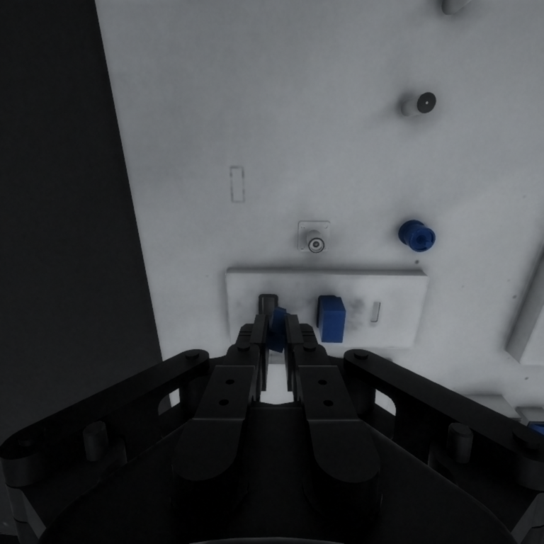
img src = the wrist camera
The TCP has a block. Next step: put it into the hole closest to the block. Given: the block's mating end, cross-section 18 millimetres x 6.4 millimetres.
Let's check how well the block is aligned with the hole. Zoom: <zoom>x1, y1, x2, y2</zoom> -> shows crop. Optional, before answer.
<zoom>220, 270, 330, 380</zoom>
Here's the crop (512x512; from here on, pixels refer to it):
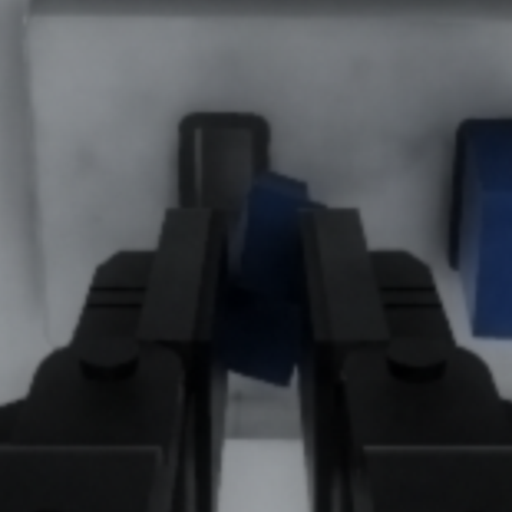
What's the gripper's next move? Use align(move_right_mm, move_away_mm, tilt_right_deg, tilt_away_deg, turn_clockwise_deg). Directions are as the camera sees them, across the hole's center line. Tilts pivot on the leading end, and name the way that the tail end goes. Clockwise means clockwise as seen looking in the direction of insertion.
align(-5.2, -1.8, -1, 10, -17)
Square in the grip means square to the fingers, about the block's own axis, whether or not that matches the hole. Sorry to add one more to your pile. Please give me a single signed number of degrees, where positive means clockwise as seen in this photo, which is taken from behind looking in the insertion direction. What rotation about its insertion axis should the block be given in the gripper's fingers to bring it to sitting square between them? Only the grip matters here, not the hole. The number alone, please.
-18
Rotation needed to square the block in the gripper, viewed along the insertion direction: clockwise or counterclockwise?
Counterclockwise
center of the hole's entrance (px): (224, 193)
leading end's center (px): (261, 239)
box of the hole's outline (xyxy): [194, 127, 253, 256]
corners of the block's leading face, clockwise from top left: (258, 167), (308, 182), (264, 309), (216, 295)
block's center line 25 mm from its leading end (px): (262, 330)
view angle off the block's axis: 23°
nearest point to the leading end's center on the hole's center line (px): (221, 224)
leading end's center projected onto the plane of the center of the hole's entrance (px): (263, 207)
